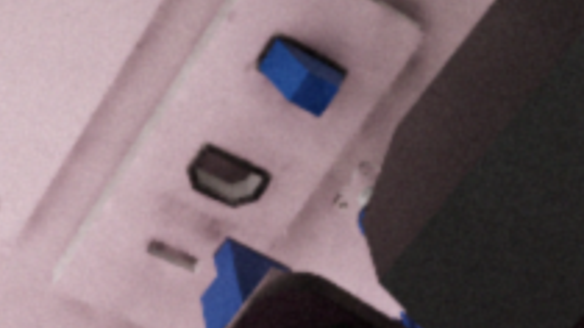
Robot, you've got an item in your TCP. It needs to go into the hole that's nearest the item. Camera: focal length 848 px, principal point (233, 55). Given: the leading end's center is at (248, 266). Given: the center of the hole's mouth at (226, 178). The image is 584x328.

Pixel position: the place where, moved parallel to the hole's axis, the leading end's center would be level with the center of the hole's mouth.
(220, 161)
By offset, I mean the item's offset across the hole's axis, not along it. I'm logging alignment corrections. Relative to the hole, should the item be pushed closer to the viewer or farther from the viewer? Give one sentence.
It should be pushed farther from the viewer.
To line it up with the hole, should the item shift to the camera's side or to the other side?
the other side
